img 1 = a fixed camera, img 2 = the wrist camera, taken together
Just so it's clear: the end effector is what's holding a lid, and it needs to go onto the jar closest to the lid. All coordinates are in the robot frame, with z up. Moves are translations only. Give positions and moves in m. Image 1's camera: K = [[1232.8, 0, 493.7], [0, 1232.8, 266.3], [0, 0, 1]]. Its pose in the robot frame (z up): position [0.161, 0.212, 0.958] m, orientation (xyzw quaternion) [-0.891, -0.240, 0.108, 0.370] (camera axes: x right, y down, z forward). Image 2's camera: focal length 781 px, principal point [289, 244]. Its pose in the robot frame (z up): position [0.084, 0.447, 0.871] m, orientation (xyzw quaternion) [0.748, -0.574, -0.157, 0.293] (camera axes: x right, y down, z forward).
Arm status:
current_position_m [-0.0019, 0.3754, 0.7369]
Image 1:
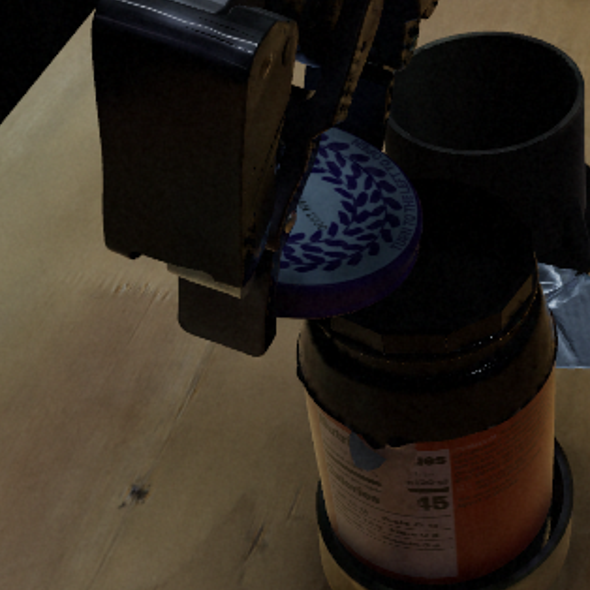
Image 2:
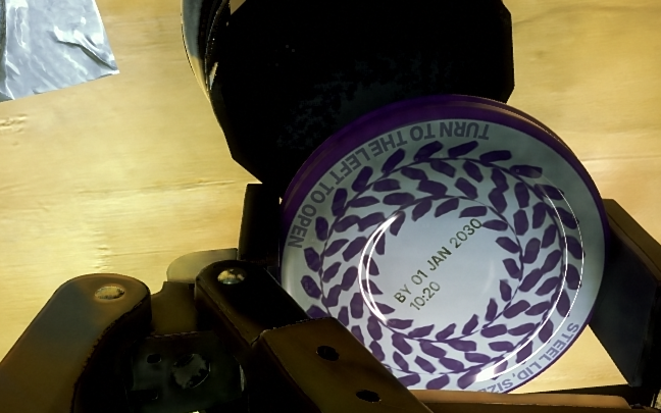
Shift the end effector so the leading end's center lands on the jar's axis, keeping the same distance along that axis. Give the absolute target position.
[0.0226, 0.3964, 0.7369]
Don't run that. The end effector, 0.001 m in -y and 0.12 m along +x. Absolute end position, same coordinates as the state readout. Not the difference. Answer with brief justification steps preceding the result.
Now at [-0.0019, 0.3754, 0.7369]
Move by [0.1200, -0.0010, 0.0000]
x: -0.0019 + 0.1200 = 0.1181
y: 0.3754 - 0.0010 = 0.3744
z: 0.7369 + 0.0000 = 0.7369
Final answer: [0.1181, 0.3744, 0.7369]
